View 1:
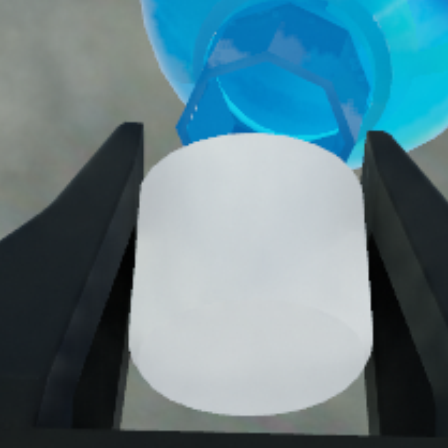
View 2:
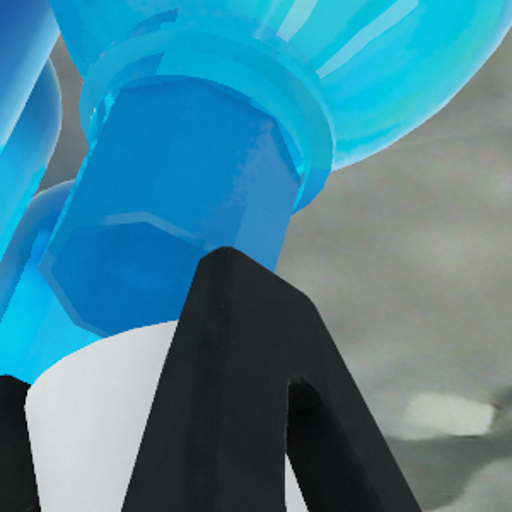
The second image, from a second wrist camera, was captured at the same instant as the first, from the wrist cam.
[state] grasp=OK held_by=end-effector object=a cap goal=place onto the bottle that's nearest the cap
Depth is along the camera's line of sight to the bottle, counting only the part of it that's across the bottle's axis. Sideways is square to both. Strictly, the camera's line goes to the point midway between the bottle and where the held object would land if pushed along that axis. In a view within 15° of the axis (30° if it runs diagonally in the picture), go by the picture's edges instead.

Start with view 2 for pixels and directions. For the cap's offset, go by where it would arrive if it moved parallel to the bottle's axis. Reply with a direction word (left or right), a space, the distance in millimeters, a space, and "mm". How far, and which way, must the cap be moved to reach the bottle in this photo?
left 5.2 mm
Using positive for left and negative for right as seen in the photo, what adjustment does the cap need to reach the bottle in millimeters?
+5.2 mm
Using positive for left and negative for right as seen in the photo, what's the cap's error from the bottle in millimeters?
-5.2 mm
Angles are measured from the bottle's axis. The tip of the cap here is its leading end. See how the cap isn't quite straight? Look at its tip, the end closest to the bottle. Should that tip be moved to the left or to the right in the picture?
Right
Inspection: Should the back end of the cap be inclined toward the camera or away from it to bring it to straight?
The back end should be inclined 6° toward the camera.
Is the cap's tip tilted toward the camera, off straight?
Yes.
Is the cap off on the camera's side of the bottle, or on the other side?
the other side
